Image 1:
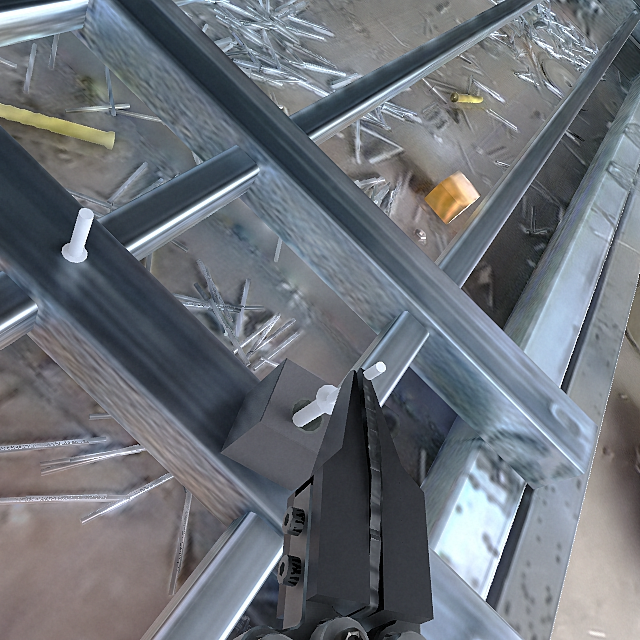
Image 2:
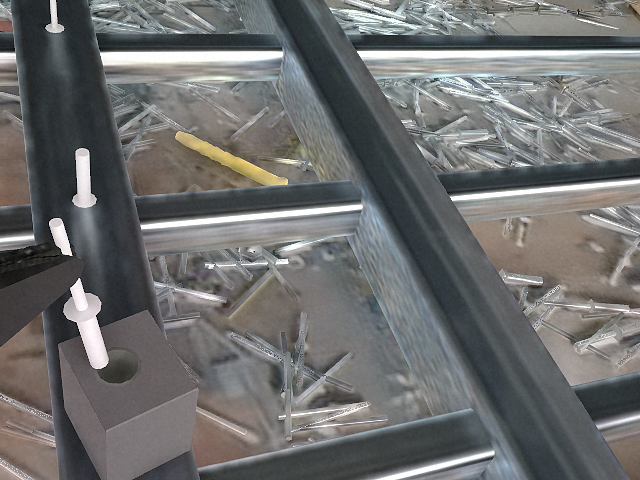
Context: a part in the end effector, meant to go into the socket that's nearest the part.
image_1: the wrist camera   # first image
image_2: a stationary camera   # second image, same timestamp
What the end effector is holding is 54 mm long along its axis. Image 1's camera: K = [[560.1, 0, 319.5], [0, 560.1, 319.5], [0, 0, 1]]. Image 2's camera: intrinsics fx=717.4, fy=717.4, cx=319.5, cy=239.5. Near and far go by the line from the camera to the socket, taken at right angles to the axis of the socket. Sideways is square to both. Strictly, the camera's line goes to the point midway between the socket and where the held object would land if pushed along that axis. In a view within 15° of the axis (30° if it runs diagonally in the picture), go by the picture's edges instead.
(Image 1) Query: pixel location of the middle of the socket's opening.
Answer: (307, 415)
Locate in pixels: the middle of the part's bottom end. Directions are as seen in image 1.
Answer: (299, 419)
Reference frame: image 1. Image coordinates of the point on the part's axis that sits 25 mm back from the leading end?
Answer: (331, 398)
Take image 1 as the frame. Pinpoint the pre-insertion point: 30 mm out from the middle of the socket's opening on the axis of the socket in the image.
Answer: (355, 381)
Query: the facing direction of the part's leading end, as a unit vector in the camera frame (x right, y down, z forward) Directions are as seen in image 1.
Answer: [-0.40, 0.39, 0.83]
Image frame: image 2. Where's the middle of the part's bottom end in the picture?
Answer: (99, 361)
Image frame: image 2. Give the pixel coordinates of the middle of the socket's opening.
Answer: (117, 366)
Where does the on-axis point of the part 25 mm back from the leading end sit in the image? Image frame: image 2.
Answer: (81, 304)
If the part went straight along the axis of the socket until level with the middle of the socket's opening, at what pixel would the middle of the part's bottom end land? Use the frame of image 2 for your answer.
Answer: (99, 364)
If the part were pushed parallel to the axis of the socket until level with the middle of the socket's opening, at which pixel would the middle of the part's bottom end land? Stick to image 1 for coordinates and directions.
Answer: (297, 421)
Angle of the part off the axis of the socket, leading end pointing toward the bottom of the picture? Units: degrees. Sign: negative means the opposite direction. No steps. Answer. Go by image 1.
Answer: -1
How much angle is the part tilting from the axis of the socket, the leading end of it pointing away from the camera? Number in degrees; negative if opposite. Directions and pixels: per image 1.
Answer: 9
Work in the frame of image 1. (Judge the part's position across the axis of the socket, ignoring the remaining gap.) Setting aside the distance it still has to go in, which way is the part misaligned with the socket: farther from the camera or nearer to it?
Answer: Nearer
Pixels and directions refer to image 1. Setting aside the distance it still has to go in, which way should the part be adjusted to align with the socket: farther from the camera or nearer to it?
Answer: Farther
